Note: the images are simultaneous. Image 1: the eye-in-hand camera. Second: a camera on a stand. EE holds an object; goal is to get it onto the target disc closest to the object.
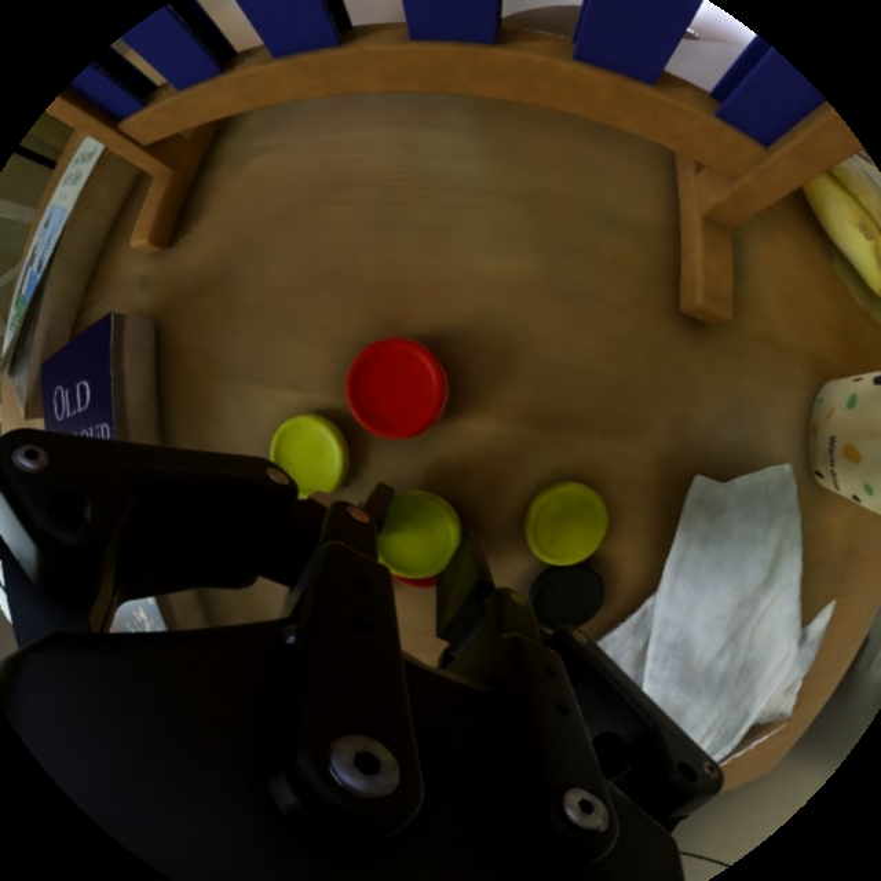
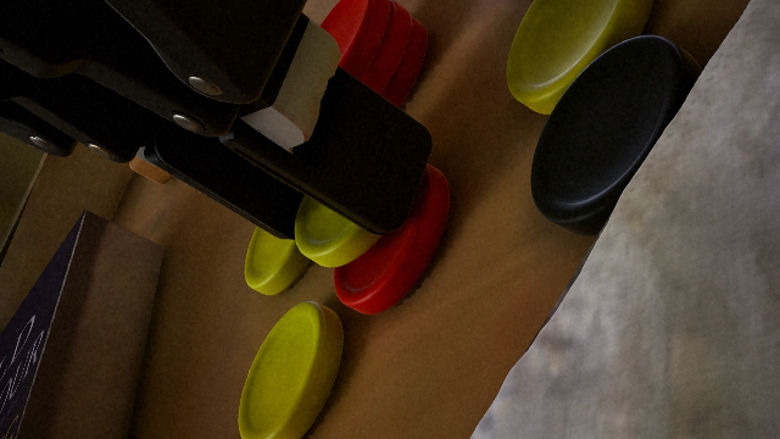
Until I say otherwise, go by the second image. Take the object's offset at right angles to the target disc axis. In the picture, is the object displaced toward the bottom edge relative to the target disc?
No
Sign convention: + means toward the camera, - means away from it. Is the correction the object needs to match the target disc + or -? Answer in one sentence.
The correction is +.
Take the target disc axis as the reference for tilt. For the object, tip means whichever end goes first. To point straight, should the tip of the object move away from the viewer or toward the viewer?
toward
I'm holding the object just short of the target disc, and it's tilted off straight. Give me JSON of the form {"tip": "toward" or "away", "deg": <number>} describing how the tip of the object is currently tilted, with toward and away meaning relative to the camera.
{"tip": "away", "deg": 5}
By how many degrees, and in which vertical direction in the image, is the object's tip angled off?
4° down
